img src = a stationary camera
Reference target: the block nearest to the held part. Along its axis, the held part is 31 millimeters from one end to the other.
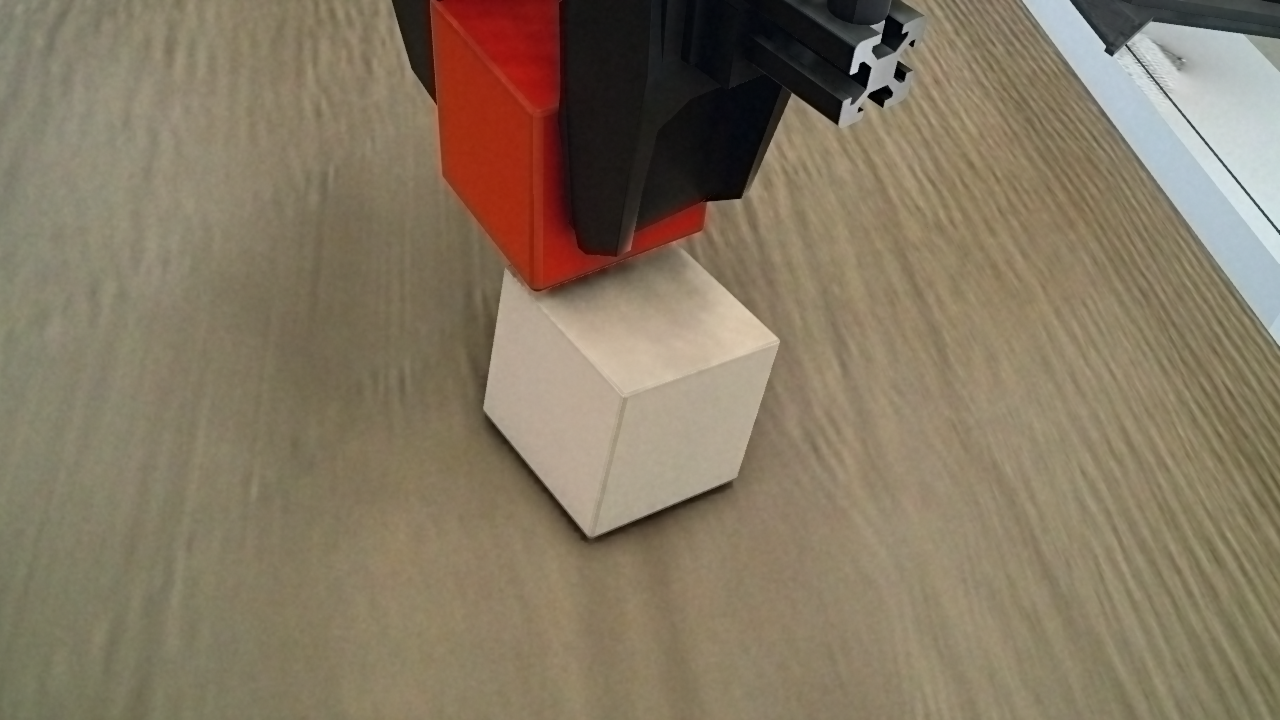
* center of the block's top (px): (642, 301)
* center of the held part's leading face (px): (571, 202)
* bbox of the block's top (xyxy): [501, 222, 783, 396]
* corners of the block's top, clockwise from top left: (501, 263), (657, 222), (783, 340), (624, 396)
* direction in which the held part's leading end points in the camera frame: [-0.05, 0.68, 0.73]
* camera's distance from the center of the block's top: 19.0 cm
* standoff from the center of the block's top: 5.3 mm
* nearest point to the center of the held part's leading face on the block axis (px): (649, 272)
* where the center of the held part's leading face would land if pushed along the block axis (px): (565, 232)

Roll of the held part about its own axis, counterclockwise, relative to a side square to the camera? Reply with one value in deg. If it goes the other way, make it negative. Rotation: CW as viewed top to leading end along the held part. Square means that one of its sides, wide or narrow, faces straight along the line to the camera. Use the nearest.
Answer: 31

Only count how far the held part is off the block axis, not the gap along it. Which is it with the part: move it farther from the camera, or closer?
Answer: Move it closer to the camera, 12.8 mm.

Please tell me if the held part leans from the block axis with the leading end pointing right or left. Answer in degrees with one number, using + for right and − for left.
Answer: 7

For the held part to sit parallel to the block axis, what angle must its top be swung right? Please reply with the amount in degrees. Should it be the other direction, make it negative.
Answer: 7

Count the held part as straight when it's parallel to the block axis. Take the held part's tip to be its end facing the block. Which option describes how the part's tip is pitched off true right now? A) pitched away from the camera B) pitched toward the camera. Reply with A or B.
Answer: A

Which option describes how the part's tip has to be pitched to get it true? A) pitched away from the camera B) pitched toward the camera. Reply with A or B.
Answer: B

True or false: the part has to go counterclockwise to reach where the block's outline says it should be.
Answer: True.

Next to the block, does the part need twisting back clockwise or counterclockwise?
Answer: counterclockwise
